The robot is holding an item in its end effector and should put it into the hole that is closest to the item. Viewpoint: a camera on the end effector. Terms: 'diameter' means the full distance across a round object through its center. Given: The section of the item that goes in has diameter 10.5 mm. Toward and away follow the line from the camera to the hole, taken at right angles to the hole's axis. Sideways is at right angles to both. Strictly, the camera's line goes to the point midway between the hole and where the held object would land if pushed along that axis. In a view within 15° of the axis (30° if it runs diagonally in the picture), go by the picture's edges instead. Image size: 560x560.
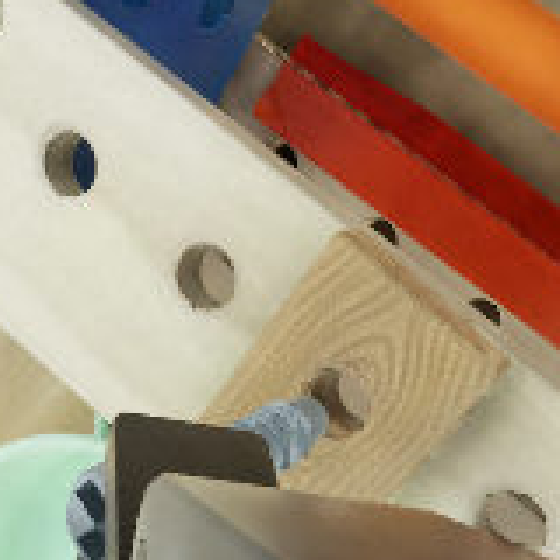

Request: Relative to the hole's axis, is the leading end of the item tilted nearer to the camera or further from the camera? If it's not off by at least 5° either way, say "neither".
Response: Nearer
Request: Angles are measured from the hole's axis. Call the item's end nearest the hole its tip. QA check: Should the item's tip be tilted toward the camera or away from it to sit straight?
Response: The tip should be tilted 10° away from the camera.
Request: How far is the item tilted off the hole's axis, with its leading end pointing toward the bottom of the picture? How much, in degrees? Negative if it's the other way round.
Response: -1
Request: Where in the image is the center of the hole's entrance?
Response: (335, 403)
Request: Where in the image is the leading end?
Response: (310, 417)
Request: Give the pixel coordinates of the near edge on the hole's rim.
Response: (363, 388)
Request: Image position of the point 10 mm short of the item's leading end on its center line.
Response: (279, 434)
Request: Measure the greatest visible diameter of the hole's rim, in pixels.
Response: 69
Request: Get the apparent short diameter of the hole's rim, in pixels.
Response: 62
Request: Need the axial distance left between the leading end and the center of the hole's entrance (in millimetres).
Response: 15.5
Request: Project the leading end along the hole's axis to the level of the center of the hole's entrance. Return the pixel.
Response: (342, 400)
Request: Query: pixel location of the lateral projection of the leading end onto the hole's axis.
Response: (302, 420)
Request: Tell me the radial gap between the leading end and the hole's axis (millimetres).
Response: 1.7
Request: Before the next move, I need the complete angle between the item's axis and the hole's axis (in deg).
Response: 10
